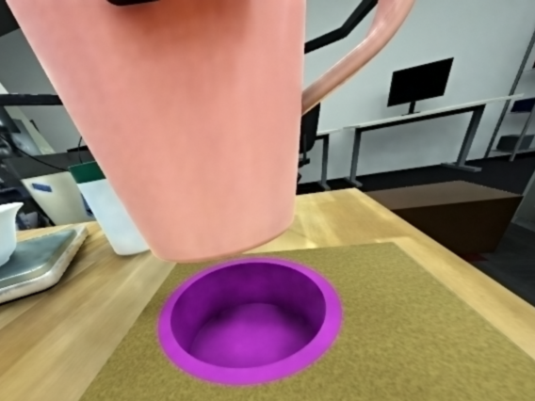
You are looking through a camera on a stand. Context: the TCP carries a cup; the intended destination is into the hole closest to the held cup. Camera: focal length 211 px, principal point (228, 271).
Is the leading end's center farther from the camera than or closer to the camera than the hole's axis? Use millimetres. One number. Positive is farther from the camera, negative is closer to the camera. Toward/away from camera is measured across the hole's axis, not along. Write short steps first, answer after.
Leading end at (222, 234), hole at (244, 299)
Gap along the axis ≈ 26.4 mm
Pushed straight in, it lands at (234, 294)
Its miss has a component of 7.0 px farther from the camera
Scale that way ≈ 1.56 px/mm
Offset = 7.0 / 1.56 = 4.5 mm
Answer: 4.5

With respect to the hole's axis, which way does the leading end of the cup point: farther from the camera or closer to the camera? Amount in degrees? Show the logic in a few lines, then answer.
If it were straight, the cup would be seen about 69° from end-on
It's seen about 75° from end-on
Its top leans 75 - 69 = 6° farther from the camera, so its leading end points closer to the camera
Answer: Closer, 6°

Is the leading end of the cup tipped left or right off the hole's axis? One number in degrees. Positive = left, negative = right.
-3
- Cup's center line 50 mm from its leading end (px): (174, 37)
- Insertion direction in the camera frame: [0.17, 0.84, 0.51]
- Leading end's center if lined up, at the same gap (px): (233, 237)
